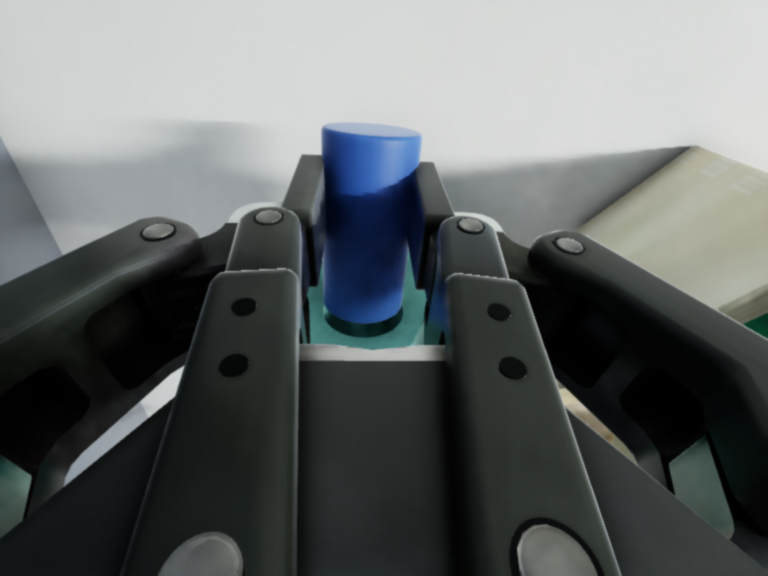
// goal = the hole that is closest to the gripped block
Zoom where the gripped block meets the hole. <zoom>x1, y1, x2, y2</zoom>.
<zoom>210, 90, 500, 380</zoom>
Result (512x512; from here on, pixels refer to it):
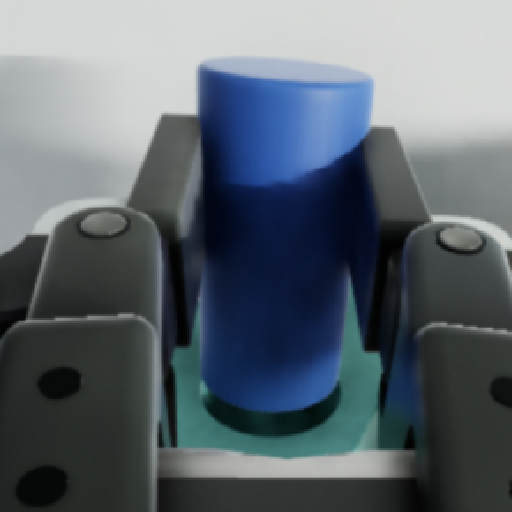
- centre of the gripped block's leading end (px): (269, 372)
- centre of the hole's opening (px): (270, 387)
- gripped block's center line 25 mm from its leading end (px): (275, 265)
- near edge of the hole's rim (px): (269, 437)
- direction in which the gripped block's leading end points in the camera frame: [-0.08, 0.85, 0.51]
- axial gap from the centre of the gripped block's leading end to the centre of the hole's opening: 3.9 mm
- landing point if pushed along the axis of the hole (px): (269, 387)
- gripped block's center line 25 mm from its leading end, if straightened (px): (273, 269)
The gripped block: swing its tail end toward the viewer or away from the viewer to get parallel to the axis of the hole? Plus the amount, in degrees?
5° toward
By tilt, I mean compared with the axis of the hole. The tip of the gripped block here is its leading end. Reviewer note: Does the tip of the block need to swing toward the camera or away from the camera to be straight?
The tip needs to swing 5° away from the camera.
